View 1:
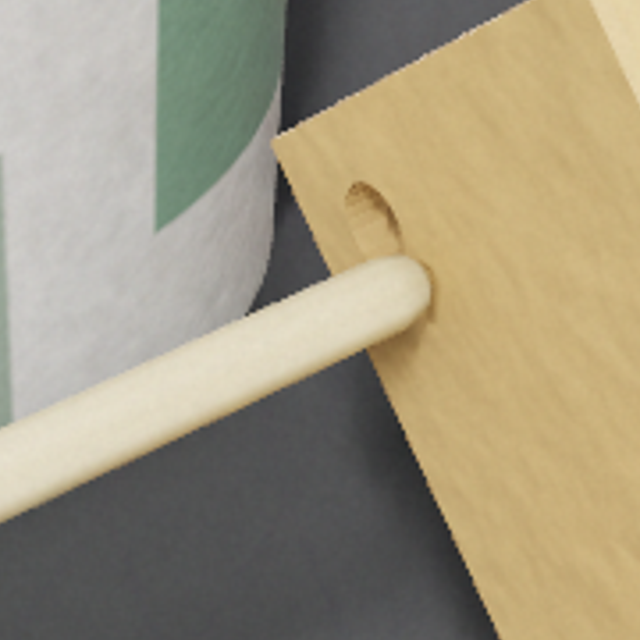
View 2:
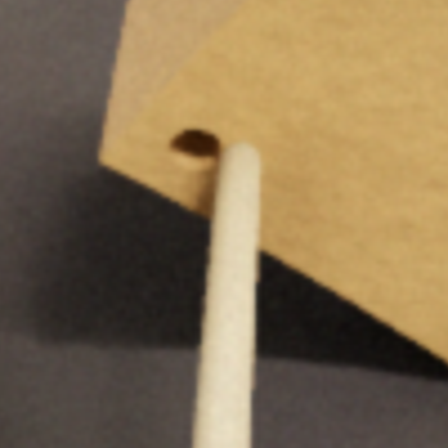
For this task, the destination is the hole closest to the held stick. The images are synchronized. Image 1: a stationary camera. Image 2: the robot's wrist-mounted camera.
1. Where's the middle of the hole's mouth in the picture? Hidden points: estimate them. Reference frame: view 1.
[374, 227]
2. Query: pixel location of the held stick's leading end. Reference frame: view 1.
[419, 279]
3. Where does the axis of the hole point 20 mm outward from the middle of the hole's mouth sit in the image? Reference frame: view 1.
[34, 379]
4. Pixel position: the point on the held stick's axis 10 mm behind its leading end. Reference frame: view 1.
[248, 359]
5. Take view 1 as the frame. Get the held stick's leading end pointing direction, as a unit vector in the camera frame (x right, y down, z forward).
[0.86, -0.37, 0.36]
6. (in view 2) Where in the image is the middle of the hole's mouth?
[195, 149]
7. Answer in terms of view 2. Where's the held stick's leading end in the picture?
[240, 151]
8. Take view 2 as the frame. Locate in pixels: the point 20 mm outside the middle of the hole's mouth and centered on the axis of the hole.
[183, 286]
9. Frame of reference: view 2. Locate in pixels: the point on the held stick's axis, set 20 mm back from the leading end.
[230, 294]
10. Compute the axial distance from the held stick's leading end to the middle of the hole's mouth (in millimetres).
0.3
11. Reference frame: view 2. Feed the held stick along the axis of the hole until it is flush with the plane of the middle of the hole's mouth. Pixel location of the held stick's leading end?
[240, 149]
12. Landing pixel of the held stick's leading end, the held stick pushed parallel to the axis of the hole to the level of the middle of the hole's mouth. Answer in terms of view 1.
[424, 277]
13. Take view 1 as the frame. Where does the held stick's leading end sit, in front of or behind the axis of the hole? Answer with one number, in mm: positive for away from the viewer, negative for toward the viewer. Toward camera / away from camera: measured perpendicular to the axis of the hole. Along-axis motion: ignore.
-2.4
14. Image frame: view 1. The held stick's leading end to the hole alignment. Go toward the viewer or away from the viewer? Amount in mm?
2.4 mm away
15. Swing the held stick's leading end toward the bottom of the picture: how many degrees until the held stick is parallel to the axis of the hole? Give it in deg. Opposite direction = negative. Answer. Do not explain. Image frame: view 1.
1
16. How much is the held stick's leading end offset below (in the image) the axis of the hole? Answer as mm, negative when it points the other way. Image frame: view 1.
3.2
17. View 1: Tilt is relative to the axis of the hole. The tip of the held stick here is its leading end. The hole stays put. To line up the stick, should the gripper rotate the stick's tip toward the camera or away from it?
Rotate the tip 2° away from the camera.
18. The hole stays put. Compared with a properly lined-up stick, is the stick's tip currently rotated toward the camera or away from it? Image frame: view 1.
The tip is rotated 2° toward the camera.
